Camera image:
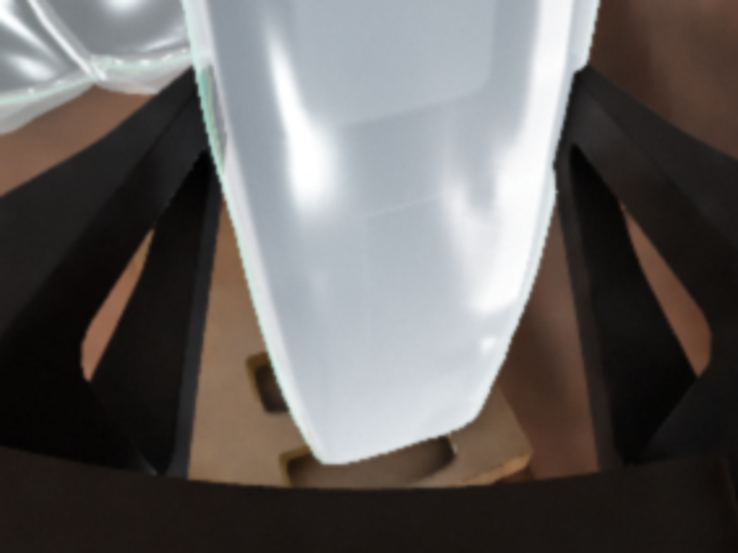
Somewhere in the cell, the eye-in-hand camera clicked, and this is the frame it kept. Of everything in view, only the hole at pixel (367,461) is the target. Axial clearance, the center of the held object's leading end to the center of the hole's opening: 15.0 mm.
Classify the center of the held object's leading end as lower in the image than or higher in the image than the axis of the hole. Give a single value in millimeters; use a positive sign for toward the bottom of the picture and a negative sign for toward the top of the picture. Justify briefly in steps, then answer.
Leading end at (391, 417), hole at (367, 461)
Gap along the axis ≈ 15.0 mm
Pushed straight in, it lands at (395, 427)
Its miss has a component of 33.7 px toward the top of the picture
Scale that way ≈ 2.92 px/mm
Offset = 33.7 / 2.92 = 11.5 mm
Answer: -11.5
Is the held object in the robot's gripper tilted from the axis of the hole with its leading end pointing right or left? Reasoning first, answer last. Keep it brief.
Leading end at (391, 417)
50 mm back along its center line: (390, 347)
If it were straight, that would be at (375, 372)
The difference has a component of 15.2 px right
At about 4.18 px/mm, that's 15.2 / 4.18 = 3.6 mm
Its back end leans asin(3.6 / 50) = 4° that way, so its leading end points left
Answer: Left
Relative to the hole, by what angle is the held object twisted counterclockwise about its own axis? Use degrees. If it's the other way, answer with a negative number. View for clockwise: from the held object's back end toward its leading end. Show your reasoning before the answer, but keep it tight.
Across its leading end, its midline runs from (307, 442) to (472, 389)
Matched to the hole, that would run from (307, 443) to (471, 387)
So it's rolled about 1° clockwise
Answer: -1
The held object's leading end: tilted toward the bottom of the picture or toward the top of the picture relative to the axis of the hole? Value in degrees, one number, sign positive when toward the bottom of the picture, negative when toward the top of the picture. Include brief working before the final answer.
Leading end at (391, 417)
50 mm back along its center line: (390, 347)
If it were straight, that would be at (375, 372)
The difference has a component of 24.7 px toward the top of the picture
At about 3.75 px/mm, that's 24.7 / 3.75 = 6.6 mm
Its back end leans asin(6.6 / 50) = 8° that way, so its leading end points toward the bottom of the picture
Answer: 8
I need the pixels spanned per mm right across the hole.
3.3
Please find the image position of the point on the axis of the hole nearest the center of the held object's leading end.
(362, 453)
